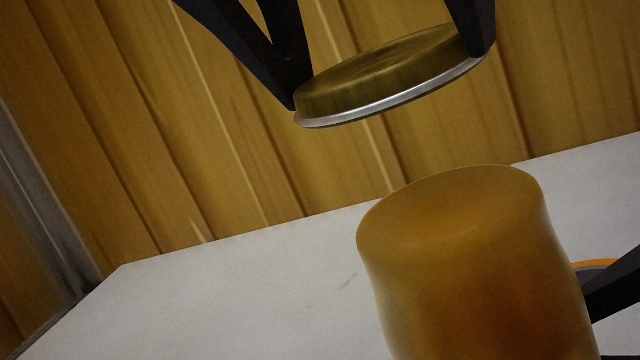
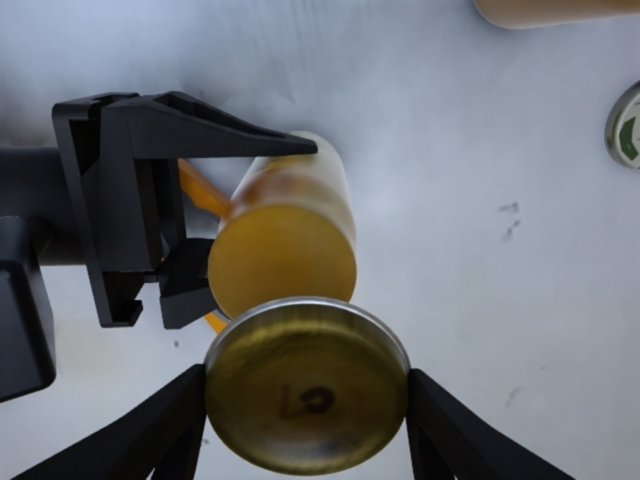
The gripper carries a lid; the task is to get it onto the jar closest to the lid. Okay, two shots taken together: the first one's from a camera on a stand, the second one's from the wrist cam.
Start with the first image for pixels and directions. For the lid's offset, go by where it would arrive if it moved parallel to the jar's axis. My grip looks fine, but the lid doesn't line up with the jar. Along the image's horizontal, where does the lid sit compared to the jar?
To the left of it.
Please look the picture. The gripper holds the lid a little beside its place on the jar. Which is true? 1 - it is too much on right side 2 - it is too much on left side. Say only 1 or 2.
2
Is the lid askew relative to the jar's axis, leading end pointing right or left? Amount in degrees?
Right, 1°
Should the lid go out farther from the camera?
No
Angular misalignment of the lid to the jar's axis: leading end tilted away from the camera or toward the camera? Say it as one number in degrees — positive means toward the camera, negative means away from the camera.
-1
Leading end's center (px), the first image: (390, 87)
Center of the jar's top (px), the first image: (439, 199)
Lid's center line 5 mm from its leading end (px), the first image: (384, 71)
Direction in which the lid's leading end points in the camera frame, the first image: [0.38, 0.88, 0.28]
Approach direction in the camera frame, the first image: [0.36, 0.89, 0.27]
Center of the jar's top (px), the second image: (281, 281)
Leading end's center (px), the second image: (307, 382)
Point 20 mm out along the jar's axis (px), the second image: (275, 316)
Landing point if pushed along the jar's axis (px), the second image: (309, 318)
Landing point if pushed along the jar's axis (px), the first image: (423, 182)
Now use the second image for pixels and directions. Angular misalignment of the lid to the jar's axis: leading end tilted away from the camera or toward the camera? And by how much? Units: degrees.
Away, 2°
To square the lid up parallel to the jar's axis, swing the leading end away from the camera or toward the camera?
Toward
